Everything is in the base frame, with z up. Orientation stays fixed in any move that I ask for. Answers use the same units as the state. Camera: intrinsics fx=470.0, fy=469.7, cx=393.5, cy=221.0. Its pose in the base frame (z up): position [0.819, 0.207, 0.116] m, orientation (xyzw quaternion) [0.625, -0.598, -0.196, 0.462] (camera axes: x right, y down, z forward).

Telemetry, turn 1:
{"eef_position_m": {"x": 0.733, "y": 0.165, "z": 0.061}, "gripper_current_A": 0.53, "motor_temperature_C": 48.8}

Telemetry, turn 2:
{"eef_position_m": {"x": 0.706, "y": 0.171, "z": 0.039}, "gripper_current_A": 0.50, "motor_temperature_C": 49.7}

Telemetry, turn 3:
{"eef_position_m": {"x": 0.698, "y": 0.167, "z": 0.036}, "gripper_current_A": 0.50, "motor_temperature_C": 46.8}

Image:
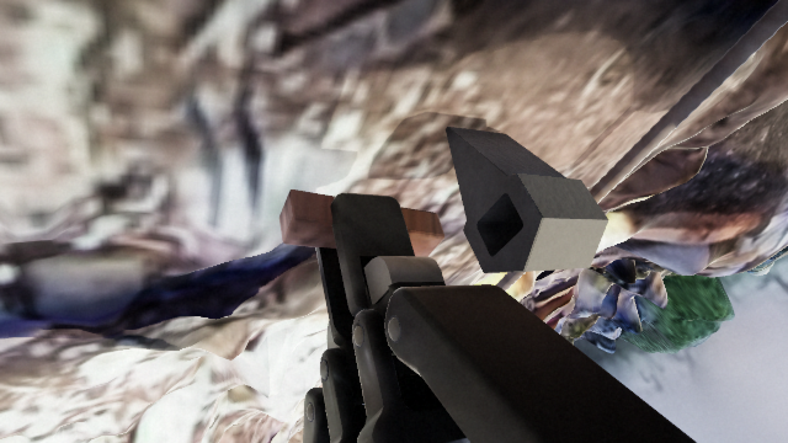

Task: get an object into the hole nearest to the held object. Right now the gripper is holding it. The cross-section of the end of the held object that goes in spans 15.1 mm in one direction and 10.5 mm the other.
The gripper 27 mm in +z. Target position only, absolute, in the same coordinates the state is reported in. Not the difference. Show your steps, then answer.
Now at {"x": 0.698, "y": 0.167, "z": 0.036}
Move by {"x": 0.000, "y": 0.000, "z": 0.027}
x: 0.698 + 0.000 = 0.698
y: 0.167 + 0.000 = 0.167
z: 0.036 + 0.027 = 0.063
Answer: {"x": 0.698, "y": 0.167, "z": 0.063}
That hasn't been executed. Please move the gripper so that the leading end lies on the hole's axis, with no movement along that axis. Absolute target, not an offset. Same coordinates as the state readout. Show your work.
Now at {"x": 0.698, "y": 0.167, "z": 0.036}
Move by {"x": 0.013, "y": -0.003, "z": 0.004}
x: 0.698 + 0.013 = 0.711
y: 0.167 - 0.003 = 0.164
z: 0.036 + 0.004 = 0.040
Answer: {"x": 0.711, "y": 0.164, "z": 0.040}
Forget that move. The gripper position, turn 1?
{"x": 0.733, "y": 0.165, "z": 0.061}
